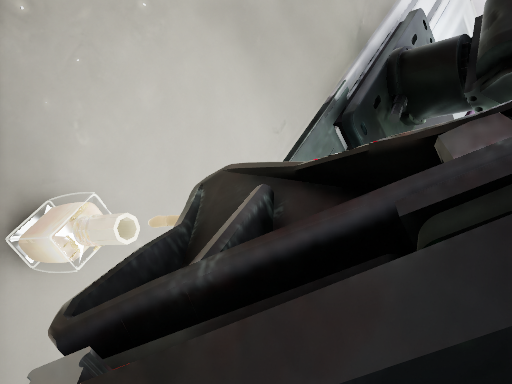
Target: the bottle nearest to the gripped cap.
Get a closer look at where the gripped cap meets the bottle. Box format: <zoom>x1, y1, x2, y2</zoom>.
<zoom>110, 170, 230, 290</zoom>
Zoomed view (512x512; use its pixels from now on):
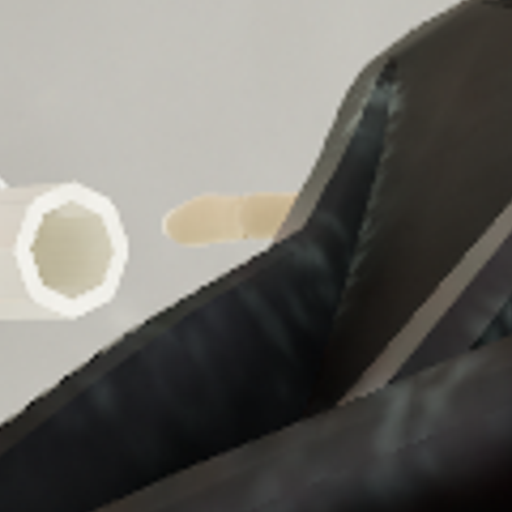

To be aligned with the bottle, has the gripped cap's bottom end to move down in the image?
yes

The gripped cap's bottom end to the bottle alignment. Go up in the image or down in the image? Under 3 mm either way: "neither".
neither

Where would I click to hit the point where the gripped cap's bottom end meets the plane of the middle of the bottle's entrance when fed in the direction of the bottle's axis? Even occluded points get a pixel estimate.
[36, 231]

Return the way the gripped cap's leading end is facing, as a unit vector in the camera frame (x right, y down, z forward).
[-0.73, 0.08, 0.68]

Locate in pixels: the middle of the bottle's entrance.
[72, 249]

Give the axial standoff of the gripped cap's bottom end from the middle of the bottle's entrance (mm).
18.1

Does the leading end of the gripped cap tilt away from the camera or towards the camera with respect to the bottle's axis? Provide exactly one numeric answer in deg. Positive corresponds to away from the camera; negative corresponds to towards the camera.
2

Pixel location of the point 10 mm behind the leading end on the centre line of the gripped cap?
[254, 216]

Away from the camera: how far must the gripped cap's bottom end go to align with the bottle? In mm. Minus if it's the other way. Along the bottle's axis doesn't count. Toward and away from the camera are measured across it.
3.5

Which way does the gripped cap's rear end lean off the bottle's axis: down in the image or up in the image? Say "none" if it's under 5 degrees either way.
none

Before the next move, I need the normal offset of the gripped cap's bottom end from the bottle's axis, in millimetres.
3.8
